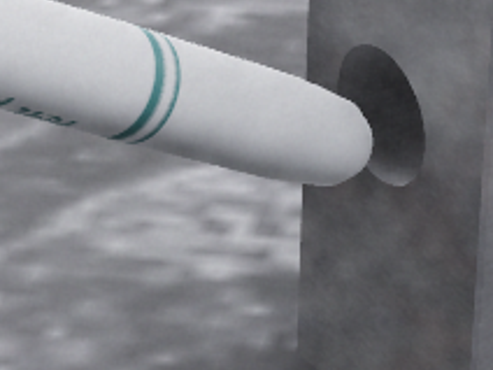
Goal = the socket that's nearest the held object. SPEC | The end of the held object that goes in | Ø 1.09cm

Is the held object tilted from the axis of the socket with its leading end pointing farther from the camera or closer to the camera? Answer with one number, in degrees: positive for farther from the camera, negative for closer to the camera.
20

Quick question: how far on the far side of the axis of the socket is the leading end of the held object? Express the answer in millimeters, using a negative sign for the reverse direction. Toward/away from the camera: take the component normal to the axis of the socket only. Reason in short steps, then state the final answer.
Leading end at (353, 148), socket at (380, 115)
Gap along the axis ≈ 3.3 mm
Pushed straight in, it lands at (380, 139)
Its miss has a component of 8.4 px farther from the camera
Scale that way ≈ 5.3 px/mm
Offset = 8.4 / 5.3 = 1.6 mm
So: 1.6

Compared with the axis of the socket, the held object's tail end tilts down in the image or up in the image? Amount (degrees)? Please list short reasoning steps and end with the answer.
Leading end at (353, 148)
30 mm back along its center line: (138, 85)
If it were straight, that would be at (97, 233)
The difference has a component of 126.3 px up in the image
At about 10.55 px/mm, that's 126.3 / 10.55 = 12.0 mm
Its tail end leans asin(12.0 / 30) = 24° that way, so its leading end points down in the image
So: up, 24°

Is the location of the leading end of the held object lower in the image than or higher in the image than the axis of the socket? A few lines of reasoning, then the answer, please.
Leading end at (353, 148), socket at (380, 115)
Gap along the axis ≈ 3.3 mm
Pushed straight in, it lands at (380, 139)
Its miss has a component of 22.6 px down in the image
Scale that way ≈ 10.08 px/mm
Offset = 22.6 / 10.08 = 2.2 mm
So: lower
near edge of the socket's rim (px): (418, 102)
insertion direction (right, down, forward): [0.87, -0.27, 0.42]
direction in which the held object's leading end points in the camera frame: [0.75, 0.21, 0.63]
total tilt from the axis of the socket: 31°
